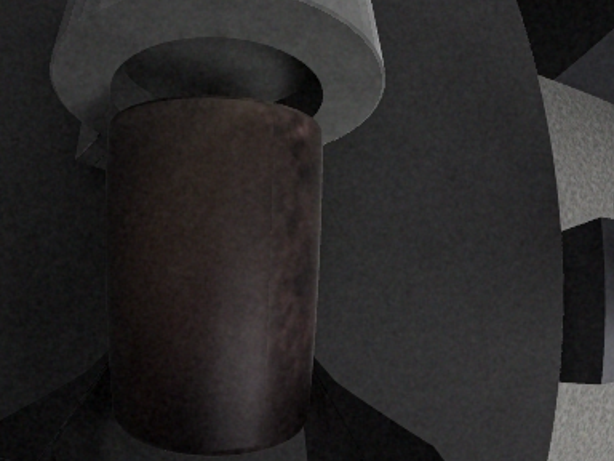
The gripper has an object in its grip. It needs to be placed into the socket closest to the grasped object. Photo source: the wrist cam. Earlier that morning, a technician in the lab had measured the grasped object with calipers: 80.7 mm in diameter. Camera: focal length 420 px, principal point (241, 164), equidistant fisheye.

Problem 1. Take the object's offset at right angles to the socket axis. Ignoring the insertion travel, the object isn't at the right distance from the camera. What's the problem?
It's too far from the camera.
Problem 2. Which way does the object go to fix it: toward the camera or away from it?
Toward the camera, 3.4 mm.
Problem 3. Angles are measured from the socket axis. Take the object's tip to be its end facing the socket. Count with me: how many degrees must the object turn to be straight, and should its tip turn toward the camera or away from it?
7 degrees, away from the camera.
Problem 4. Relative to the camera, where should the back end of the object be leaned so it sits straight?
Toward the camera
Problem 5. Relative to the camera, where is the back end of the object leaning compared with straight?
Away from the camera
